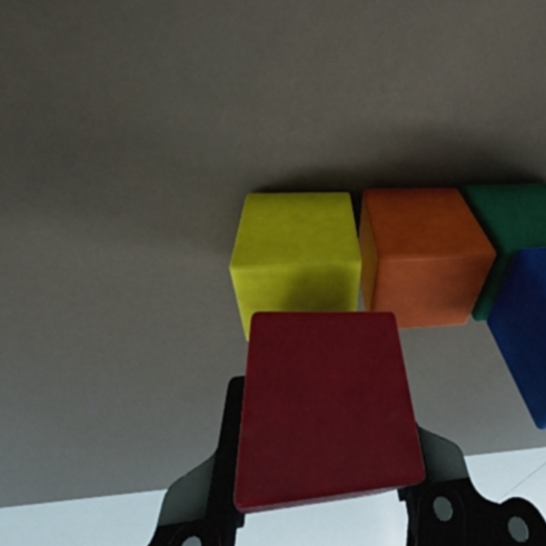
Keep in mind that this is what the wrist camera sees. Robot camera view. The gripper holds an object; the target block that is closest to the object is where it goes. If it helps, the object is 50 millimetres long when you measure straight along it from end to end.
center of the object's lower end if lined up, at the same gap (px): (299,336)
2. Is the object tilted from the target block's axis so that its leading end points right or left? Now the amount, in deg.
0.6° left
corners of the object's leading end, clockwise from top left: (251,309), (395,309), (362,358), (250,362)
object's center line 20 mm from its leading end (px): (318,393)
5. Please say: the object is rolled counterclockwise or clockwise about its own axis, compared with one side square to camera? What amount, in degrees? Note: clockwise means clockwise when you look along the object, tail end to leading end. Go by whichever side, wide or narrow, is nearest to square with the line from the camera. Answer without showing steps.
9.2° clockwise
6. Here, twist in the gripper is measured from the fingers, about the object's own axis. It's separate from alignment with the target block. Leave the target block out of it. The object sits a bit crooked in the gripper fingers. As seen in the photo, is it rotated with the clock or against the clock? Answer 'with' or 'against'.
with
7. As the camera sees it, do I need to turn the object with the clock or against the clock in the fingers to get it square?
against
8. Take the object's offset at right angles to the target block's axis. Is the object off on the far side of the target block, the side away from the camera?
Yes
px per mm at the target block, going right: 2.4
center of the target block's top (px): (299,306)
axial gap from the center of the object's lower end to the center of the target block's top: 14 mm
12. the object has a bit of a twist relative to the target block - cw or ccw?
cw
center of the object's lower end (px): (317,338)
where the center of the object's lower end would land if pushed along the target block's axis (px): (316,308)
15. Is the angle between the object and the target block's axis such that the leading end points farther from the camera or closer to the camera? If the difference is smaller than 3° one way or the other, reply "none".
closer
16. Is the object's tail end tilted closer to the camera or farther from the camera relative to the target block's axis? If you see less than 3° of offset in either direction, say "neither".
farther
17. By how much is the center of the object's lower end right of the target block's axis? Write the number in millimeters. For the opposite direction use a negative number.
7
